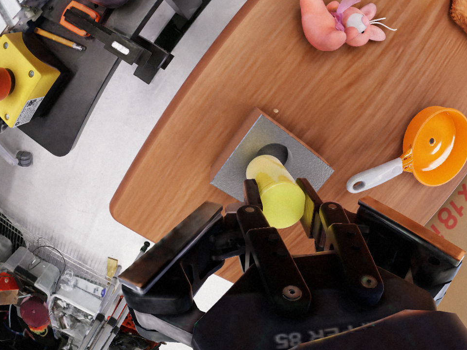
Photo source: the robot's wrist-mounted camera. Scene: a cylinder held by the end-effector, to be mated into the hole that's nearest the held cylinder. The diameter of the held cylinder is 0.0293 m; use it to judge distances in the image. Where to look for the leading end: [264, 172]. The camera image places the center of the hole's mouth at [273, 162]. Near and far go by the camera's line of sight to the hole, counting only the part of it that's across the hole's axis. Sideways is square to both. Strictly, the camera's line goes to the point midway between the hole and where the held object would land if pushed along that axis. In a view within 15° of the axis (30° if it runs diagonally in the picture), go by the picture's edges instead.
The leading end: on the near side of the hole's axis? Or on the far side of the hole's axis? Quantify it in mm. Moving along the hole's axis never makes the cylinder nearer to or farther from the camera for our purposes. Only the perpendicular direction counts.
1.5 mm to the far side
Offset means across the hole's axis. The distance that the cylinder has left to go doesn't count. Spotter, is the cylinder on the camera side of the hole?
No
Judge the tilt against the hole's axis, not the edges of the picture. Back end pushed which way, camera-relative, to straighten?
Away from the camera.
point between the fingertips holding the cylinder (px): [275, 190]
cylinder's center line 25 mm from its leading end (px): [270, 184]
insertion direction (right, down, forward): [-0.05, -0.43, 0.90]
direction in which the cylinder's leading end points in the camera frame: [-0.04, -0.35, 0.94]
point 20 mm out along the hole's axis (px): [278, 172]
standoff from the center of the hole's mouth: 7.6 mm
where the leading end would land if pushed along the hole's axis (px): [263, 169]
